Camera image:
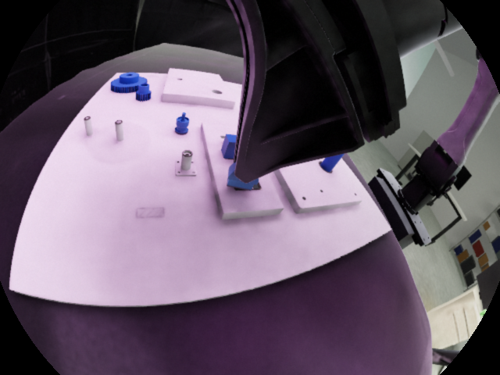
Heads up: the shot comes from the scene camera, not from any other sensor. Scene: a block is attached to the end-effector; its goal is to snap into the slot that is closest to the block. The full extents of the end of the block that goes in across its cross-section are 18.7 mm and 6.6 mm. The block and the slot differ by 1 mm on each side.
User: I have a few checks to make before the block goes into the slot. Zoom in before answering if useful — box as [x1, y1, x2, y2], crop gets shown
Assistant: [180, 140, 280, 240]
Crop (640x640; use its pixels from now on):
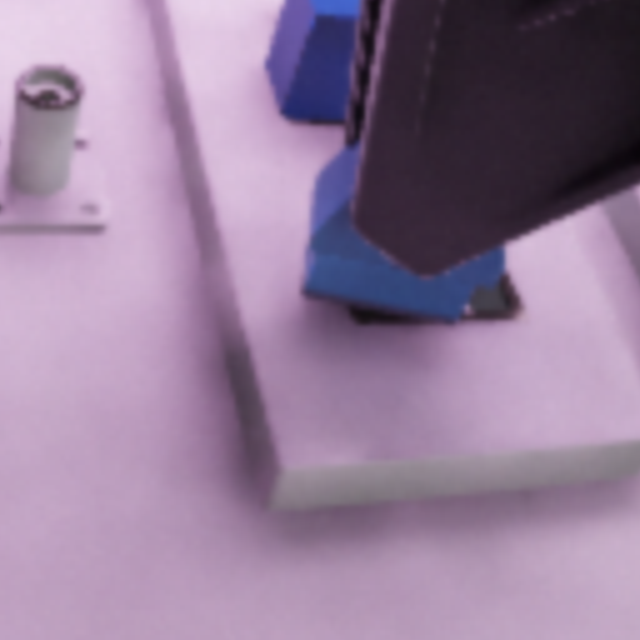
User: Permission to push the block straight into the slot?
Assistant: Not yet. Roll the block 15° counterclockwise, as seen from its upper end. Move the block 5.3 mm right and 7.6 mm away from the camera. Then slide it straight in.
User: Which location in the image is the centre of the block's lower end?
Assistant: [379, 290]
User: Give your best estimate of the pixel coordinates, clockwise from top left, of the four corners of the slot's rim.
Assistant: [343, 260], [492, 261], [514, 311], [361, 314]
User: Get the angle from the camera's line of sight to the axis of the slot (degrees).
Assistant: 47°
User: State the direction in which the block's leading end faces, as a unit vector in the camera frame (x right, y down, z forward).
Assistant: [-0.33, 0.64, 0.69]
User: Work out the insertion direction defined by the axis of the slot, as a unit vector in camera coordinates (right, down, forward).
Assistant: [-0.33, 0.65, 0.68]
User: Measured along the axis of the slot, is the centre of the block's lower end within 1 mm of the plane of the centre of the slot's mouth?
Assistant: no
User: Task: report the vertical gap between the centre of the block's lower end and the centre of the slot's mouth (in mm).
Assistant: 3.0 mm
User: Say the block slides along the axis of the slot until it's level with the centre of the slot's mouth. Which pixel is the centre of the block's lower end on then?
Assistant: [372, 307]
